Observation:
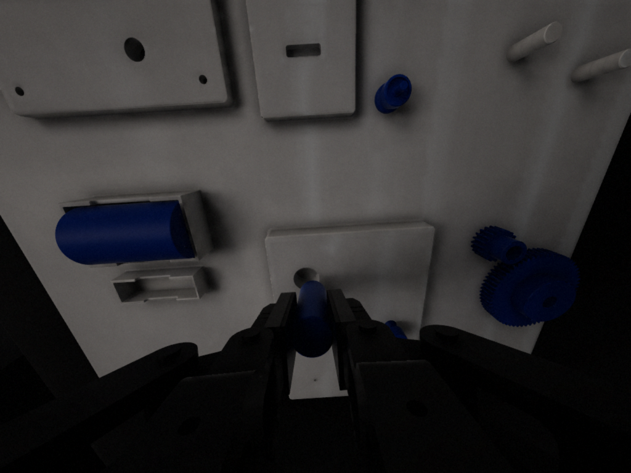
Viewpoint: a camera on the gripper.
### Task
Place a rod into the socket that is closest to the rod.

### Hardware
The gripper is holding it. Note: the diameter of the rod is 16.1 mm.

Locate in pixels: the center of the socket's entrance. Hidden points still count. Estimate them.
(306,279)
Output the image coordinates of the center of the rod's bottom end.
(312,293)
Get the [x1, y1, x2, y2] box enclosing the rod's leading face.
[299, 280, 326, 306]
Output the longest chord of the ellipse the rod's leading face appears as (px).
26 px
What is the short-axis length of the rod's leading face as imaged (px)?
26 px
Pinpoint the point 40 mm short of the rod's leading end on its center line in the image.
(312,325)
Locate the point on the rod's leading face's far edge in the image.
(312,306)
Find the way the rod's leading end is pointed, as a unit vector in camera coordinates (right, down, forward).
[-0.01, -0.06, 1.00]
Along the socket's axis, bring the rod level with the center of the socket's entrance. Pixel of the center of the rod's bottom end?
(312,282)
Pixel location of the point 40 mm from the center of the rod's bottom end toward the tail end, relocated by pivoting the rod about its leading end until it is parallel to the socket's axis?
(314,349)
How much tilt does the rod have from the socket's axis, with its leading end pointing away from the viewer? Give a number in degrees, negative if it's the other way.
16.7
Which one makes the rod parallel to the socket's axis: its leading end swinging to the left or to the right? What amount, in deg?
left, 1.2°
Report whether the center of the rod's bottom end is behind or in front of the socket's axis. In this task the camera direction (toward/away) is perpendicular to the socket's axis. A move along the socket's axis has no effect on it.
behind
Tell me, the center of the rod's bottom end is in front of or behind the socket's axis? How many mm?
behind, 2.5 mm
